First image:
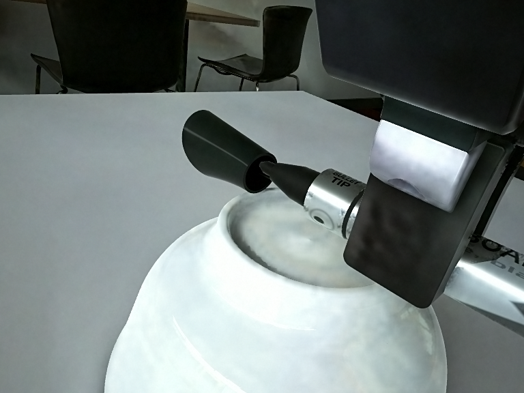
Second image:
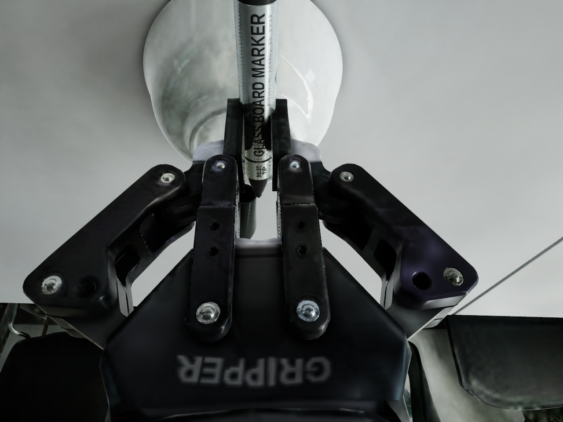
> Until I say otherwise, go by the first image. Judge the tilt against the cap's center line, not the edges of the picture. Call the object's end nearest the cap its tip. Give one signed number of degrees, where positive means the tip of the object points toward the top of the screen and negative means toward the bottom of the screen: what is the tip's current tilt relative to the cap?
-5
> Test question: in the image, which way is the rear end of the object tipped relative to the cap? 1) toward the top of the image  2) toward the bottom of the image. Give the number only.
1
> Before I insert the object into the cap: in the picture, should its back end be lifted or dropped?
Dropped
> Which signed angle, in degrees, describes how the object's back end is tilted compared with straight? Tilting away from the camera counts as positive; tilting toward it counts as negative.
+4°
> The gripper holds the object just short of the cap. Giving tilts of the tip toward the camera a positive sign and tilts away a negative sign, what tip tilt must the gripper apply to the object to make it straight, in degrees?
-4°
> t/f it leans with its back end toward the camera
false
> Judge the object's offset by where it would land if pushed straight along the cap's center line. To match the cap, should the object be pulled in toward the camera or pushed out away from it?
Pushed out
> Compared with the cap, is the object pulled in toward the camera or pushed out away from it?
Pulled in
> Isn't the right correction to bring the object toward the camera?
No
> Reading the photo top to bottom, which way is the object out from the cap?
Toward the top
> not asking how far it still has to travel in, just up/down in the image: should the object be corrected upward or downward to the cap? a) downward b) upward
a
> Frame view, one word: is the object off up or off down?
up
